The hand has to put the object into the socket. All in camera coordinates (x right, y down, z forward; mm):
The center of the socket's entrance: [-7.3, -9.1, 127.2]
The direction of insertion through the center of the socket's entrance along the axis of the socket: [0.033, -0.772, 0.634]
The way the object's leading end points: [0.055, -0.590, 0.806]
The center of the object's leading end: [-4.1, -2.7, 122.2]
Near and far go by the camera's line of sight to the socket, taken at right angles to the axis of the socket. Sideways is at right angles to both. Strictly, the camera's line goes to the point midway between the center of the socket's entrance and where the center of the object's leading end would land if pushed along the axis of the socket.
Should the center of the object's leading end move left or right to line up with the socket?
left
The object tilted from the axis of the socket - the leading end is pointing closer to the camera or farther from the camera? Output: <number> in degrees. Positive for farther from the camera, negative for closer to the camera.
+14
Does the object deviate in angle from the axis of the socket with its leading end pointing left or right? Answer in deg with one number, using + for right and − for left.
+3
